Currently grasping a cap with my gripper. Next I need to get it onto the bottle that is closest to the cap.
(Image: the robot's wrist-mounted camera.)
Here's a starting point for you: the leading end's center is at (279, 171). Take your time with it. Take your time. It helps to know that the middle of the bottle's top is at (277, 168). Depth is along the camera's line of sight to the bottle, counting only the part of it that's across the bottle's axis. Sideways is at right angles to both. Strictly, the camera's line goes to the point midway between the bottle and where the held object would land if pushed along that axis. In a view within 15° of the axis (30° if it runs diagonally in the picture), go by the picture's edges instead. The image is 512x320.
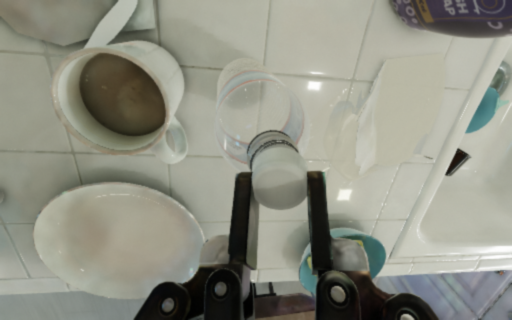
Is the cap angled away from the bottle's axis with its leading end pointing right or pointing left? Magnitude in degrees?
14° right
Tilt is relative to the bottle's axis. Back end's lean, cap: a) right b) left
b
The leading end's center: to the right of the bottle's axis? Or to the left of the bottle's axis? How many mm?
1 mm right
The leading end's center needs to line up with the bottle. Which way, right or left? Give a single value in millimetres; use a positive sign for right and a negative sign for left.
-1
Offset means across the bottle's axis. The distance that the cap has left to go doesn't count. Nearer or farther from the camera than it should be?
nearer
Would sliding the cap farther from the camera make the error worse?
No
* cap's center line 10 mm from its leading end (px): (279, 184)
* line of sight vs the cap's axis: 35°
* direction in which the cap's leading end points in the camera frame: [0.11, -0.53, 0.84]
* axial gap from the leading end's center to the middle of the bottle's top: 5 mm
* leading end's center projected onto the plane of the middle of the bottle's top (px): (277, 165)
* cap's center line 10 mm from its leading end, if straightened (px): (284, 183)
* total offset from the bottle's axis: 2 mm
